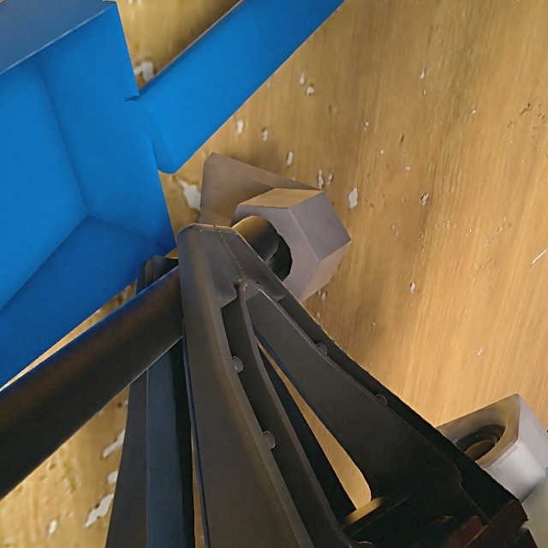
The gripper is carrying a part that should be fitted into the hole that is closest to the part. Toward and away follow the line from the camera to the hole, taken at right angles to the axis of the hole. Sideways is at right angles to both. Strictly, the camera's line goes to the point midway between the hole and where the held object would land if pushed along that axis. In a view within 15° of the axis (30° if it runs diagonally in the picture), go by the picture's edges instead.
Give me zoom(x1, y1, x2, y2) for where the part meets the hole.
zoom(210, 160, 380, 330)
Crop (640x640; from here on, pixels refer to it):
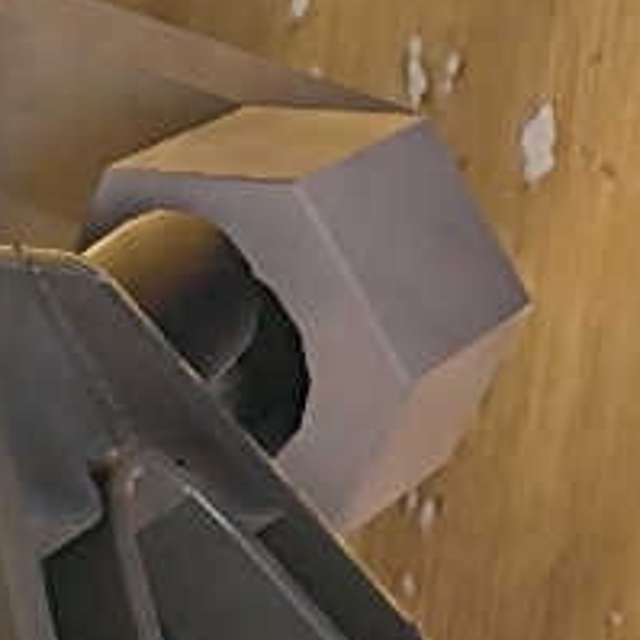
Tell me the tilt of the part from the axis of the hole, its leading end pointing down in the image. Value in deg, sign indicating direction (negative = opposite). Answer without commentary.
-5.9
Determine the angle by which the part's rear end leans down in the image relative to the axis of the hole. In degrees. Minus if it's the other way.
5.9
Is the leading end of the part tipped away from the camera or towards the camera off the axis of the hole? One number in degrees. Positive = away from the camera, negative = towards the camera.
6.3
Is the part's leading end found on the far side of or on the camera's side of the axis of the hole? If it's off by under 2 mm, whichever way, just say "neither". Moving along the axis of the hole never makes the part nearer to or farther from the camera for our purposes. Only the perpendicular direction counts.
camera's side
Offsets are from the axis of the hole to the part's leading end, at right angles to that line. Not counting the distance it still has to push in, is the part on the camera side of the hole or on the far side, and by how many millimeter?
On the camera side, 4 mm.
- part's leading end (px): (186,288)
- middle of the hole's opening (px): (211,363)
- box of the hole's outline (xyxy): [118, 254, 309, 468]
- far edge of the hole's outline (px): (133,404)
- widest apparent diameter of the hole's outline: 227 px
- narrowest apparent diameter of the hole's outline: 178 px
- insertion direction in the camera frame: [0.52, -0.32, 0.79]
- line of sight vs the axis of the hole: 37.3°
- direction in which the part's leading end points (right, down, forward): [0.38, -0.37, 0.85]
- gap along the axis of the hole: 3 mm
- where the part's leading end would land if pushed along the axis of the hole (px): (213,273)
